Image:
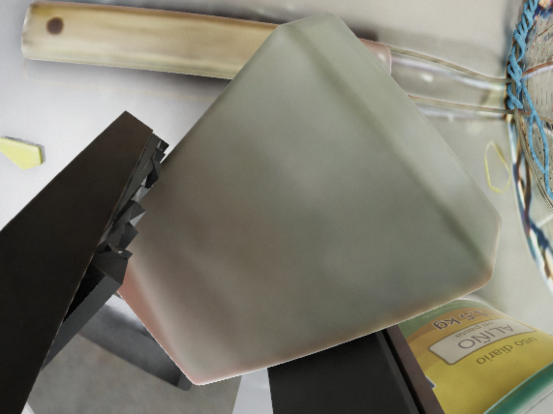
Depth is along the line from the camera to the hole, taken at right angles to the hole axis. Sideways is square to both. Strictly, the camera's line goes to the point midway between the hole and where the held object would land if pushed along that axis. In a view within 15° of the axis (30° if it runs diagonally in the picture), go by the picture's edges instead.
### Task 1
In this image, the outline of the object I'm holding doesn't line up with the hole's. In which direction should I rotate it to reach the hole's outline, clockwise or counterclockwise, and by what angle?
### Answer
Counterclockwise, 22°.

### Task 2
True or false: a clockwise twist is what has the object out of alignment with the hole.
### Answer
True

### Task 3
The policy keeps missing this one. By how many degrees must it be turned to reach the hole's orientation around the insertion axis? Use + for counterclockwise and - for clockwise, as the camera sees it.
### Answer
22°

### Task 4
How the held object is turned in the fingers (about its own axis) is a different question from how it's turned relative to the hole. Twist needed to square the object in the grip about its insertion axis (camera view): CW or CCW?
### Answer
CCW

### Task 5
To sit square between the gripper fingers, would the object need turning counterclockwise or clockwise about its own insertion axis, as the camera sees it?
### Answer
Counterclockwise

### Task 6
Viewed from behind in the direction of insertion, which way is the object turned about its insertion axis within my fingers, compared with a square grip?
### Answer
Clockwise

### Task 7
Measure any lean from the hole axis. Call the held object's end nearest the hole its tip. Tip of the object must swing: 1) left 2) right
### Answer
2

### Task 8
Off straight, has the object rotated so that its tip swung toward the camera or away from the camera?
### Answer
Away from the camera

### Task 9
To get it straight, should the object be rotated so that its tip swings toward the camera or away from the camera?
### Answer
Toward the camera

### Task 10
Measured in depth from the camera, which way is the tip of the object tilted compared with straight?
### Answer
Away from the camera
